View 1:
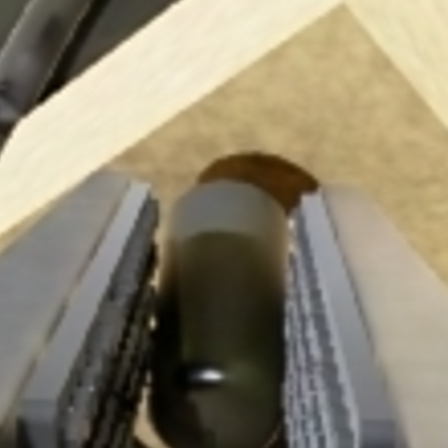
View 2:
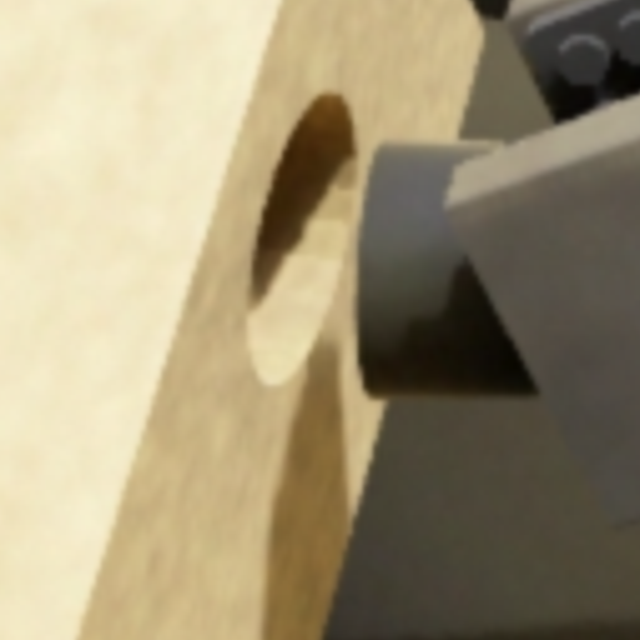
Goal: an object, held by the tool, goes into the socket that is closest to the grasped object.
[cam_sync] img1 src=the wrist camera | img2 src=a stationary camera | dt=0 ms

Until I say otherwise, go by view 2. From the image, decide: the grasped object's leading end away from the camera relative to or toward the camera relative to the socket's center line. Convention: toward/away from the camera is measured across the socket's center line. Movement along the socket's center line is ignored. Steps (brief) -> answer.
View 2: leading end at [380, 268], socket at [305, 236]
View 1: leading end at [227, 234], socket at [260, 212]
Let g be the gap along the axis, d the offset away from view 2's camera, and s the offset downward in view 2
s ≈ 1.1 mm
In view 2 it looks 4.6 mm out along the axis: 0.96 g + 0.29 d = 4.6
In view 1 it looks -3.2 mm across the axis (right is positive): 0.93 d - 0.37 s = -3.2
Solving: g = 5.7 mm, d = -3.0 mm
Answer: Toward
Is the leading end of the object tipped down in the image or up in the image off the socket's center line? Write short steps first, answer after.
Leading end at [380, 268]
10 mm back along its center line: [548, 269]
If it were straight, that would be at [543, 295]
The difference has a component of 26.0 px up in the image
At about 17.08 px/mm, that's 26.0 / 17.08 = 1.5 mm
Its rear end leans asin(1.5 / 10) = 9° that way, so its leading end points down in the image
Answer: Down
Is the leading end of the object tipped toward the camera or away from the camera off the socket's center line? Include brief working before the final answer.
If it were straight, the object would be seen about 75° from end-on
It's seen about 80° from end-on
Its rear end leans 80 - 75 = 5° away from the camera, so its leading end points toward the camera
Answer: Toward
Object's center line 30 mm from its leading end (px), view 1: [215, 406]
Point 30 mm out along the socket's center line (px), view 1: [210, 387]
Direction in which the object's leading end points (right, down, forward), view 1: [0.03, -0.67, 0.74]
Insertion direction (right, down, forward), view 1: [0.18, -0.71, 0.68]
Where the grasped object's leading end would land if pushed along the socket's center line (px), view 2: [286, 252]
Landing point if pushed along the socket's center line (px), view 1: [236, 204]
